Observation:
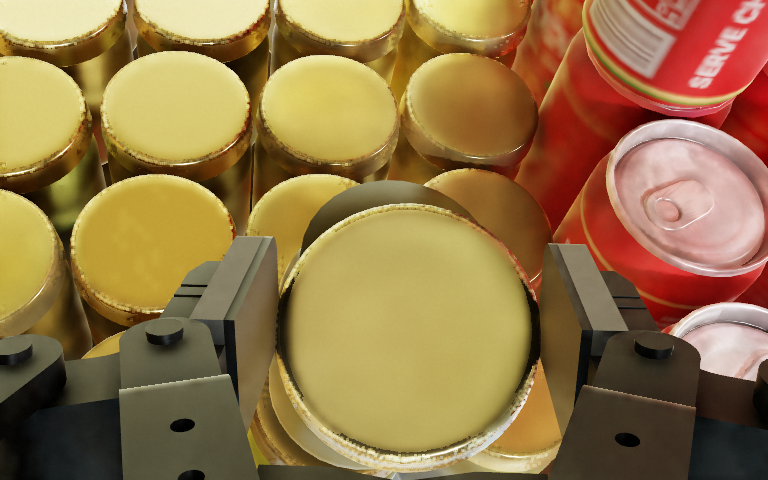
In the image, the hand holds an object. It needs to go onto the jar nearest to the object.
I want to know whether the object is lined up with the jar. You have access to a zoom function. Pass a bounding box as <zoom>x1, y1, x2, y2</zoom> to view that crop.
<zoom>200, 50, 620, 470</zoom>
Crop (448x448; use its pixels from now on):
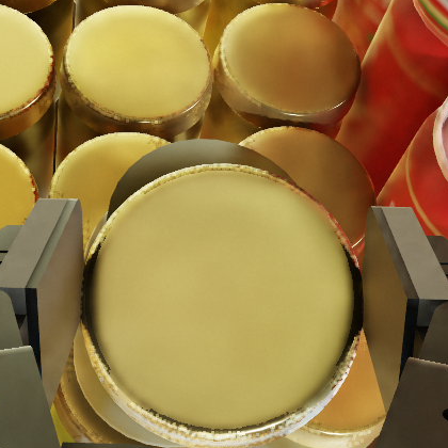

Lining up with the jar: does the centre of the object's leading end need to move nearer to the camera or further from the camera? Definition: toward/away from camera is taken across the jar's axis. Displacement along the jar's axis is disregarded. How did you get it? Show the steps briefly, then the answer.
Bottom at [221, 307], jar at [213, 227]
Gap along the axis ≈ 7.0 mm
Pushed straight on, it lands at [214, 322]
Its miss has a component of 88.8 px nearer to the camera
Scale that way ≈ 4.5 px/mm
Offset = 88.8 / 4.5 = 19.7 mm
Final answer: Further

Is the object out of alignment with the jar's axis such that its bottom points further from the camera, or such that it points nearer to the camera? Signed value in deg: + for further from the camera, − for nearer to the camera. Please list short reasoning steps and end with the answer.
If it were straight, the object would be seen about 27° from end-on
It's seen about 13° from end-on
Its back end leans 27 - 13 = 14° nearer to the camera, so its bottom points further from the camera
Final answer: 14

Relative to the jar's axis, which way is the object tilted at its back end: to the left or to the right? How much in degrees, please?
Left, 6 degrees

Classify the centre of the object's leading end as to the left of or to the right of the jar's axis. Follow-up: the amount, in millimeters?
Right, 6.8 mm

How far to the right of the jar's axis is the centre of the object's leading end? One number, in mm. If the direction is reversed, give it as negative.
6.8

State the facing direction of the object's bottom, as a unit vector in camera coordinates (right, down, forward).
[0.02, 0.34, 0.94]

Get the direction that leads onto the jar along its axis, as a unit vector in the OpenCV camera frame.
[-0.15, 0.51, 0.85]

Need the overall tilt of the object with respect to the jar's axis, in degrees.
15 degrees
